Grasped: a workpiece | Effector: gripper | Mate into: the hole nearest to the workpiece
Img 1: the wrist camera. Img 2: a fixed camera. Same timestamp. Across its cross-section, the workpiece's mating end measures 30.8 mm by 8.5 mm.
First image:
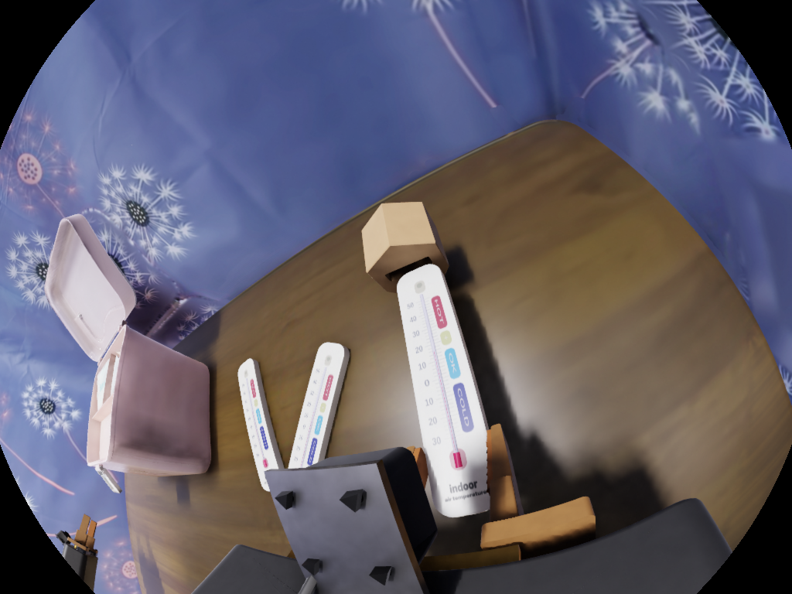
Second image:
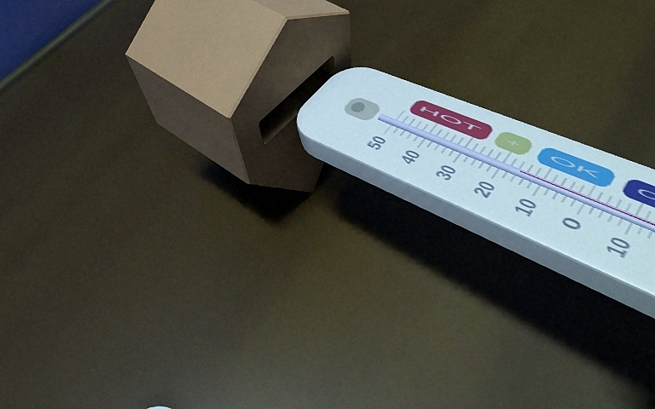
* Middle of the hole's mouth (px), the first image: (409, 269)
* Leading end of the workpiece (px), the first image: (417, 272)
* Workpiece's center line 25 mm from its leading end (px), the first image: (425, 302)
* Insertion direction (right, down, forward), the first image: [-0.15, -0.83, 0.53]
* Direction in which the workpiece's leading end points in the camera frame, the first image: [-0.13, -0.76, 0.63]
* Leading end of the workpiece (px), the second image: (318, 101)
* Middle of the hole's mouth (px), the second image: (299, 99)
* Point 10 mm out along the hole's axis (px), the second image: (326, 115)
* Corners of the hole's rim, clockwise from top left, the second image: (258, 122), (333, 54), (335, 78), (263, 146)
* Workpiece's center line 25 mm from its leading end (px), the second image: (391, 131)
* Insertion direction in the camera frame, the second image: [-0.78, -0.50, 0.39]
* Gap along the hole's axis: 0.003 m
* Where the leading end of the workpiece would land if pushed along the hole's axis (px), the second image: (310, 97)
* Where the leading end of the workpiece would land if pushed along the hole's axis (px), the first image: (417, 269)
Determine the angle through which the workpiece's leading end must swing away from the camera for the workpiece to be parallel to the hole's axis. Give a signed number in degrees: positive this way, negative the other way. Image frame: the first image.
-7
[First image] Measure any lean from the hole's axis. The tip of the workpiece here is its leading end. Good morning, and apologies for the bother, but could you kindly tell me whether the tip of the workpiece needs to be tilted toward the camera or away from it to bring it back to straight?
Toward
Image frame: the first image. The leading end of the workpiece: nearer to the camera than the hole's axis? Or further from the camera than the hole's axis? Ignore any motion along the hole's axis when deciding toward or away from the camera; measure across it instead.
Further
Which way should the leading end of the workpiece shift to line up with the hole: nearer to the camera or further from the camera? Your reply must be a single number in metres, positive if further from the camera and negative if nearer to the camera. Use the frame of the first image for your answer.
-0.002
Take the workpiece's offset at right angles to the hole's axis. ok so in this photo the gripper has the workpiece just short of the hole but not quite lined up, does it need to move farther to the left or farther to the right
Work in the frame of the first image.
farther to the left
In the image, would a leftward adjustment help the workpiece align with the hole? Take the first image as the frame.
Yes
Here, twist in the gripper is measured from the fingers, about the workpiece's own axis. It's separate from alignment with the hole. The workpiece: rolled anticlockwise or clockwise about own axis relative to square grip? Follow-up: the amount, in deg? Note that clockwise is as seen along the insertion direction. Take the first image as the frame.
0°
